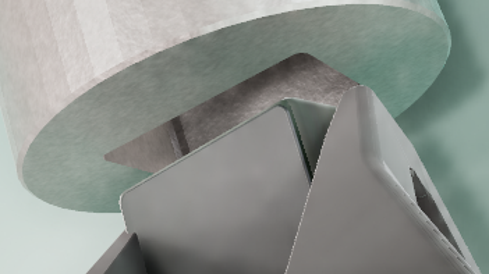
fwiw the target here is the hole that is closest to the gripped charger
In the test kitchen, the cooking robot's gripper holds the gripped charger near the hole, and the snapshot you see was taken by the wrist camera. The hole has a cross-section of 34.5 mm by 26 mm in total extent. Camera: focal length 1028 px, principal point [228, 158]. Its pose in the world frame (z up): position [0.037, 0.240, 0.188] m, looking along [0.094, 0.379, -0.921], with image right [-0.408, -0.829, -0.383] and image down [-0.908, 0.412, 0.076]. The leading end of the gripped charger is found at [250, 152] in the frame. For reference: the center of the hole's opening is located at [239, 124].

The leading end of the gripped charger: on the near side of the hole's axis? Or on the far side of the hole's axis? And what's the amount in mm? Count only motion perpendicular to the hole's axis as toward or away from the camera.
3 mm to the near side

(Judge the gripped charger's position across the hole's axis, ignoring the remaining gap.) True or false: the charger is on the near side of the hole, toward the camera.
True

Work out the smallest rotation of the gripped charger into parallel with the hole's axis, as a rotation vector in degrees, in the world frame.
[0, 0, 2]

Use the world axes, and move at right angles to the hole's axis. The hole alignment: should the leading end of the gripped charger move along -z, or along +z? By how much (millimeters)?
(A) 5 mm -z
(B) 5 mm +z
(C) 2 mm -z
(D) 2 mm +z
C

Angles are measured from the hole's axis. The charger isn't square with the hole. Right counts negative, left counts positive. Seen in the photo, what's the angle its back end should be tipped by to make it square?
-2°

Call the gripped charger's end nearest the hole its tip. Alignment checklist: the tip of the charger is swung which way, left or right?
right

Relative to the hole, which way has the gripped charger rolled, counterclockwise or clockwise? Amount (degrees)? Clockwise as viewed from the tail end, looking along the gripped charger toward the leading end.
12° counterclockwise

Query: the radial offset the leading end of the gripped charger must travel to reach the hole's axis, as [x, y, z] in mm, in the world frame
[-0.6, 1.1, -2.2]

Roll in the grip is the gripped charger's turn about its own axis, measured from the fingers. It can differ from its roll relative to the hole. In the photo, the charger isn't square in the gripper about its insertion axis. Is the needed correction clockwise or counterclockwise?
Clockwise

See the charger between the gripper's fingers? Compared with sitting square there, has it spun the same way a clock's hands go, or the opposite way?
It has spun the opposite way to a clock's hands, by 11°.

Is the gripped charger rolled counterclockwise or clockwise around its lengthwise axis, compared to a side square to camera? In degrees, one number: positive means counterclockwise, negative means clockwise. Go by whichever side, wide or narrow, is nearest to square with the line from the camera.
35

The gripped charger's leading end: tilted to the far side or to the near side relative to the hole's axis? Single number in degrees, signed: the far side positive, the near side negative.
0

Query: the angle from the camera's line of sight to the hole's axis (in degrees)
69

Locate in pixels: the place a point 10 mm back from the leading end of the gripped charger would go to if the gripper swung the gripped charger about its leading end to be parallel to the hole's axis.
[271, 216]

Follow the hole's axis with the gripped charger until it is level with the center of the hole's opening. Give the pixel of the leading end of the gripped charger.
[238, 117]
